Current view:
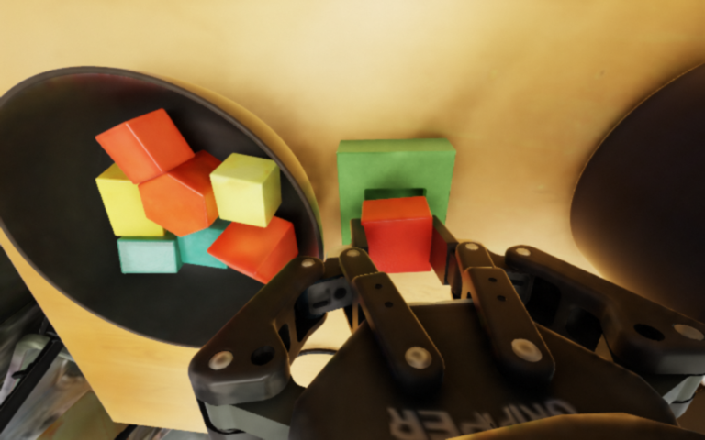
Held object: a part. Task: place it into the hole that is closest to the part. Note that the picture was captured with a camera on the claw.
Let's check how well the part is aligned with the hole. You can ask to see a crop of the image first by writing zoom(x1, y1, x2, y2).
zoom(330, 150, 460, 280)
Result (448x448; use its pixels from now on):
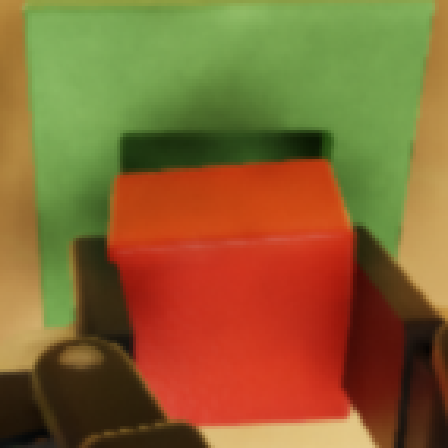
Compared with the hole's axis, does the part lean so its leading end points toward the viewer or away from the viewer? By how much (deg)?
away, 1.6°
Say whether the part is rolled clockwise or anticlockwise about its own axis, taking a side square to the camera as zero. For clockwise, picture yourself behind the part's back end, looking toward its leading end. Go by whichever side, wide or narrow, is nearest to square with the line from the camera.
clockwise
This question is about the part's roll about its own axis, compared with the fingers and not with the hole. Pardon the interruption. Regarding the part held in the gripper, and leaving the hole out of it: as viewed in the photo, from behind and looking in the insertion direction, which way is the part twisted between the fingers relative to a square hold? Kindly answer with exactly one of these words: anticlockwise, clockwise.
anticlockwise
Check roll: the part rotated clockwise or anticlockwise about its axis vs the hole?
anticlockwise
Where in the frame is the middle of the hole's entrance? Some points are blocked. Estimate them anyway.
[222, 223]
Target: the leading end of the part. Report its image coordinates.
[224, 255]
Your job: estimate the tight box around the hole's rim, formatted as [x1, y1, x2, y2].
[119, 131, 334, 305]
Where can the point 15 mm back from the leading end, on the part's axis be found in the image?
[230, 302]
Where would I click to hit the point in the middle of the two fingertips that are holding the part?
[219, 281]
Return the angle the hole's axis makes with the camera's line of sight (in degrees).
30.4°
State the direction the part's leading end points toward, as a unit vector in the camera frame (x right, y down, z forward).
[0.07, -0.49, 0.87]
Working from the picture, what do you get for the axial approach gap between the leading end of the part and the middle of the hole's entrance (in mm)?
8.6 mm
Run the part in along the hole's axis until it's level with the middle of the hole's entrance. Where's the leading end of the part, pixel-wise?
[221, 230]
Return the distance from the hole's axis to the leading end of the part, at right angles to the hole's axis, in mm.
1.5 mm
